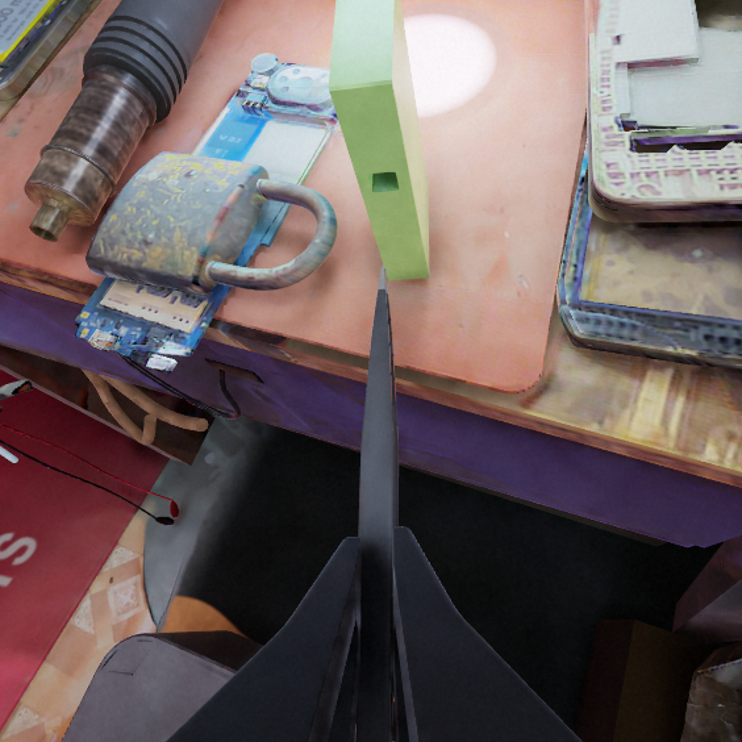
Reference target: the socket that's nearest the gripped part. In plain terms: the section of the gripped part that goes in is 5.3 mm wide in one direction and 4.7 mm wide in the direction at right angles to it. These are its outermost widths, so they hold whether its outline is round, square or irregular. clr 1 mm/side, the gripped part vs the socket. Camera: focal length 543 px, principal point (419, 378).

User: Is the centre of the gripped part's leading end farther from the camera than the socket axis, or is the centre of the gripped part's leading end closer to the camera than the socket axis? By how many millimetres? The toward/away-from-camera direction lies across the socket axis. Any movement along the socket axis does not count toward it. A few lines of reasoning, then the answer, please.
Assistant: Leading end at (383, 266), socket at (383, 182)
Gap along the axis ≈ 24.5 mm
Pushed straight in, it lands at (385, 188)
Its miss has a component of 6.3 px farther from the camera
Scale that way ≈ 2.82 px/mm
Offset = 6.3 / 2.82 = 2.2 mm
=> farther, 2.2 mm
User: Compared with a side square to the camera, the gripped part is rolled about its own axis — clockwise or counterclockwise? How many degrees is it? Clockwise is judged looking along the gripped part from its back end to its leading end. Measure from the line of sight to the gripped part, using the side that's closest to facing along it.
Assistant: counterclockwise, 18°
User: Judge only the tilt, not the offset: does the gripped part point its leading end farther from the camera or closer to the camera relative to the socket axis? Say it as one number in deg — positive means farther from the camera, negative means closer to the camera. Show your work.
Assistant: Leading end at (383, 266)
50 mm back along its center line: (379, 473)
If it were straight, that would be at (378, 468)
The difference has a component of 5.2 px farther from the camera
At about 1.2 px/mm, that's 5.2 / 1.2 = 4.3 mm
Its back end leans asin(4.3 / 50) = 5° that way, so its leading end points closer to the camera
=> -5
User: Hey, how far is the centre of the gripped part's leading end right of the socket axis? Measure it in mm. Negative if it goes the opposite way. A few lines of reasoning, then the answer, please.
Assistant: Leading end at (383, 266), socket at (383, 182)
Gap along the axis ≈ 24.5 mm
Pushed straight in, it lands at (385, 188)
Its miss has a component of 2.4 px right
Scale that way ≈ 3.87 px/mm
Offset = 2.4 / 3.87 = 0.6 mm
=> 0.6
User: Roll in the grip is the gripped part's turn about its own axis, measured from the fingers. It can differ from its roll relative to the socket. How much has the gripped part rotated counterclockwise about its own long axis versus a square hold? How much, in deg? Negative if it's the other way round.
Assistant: 16
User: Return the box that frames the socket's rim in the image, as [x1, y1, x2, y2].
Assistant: [367, 171, 399, 192]
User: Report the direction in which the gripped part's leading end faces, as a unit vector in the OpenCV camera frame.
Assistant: [0.00, -0.95, 0.33]
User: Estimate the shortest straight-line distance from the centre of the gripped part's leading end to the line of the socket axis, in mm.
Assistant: 2.3 mm
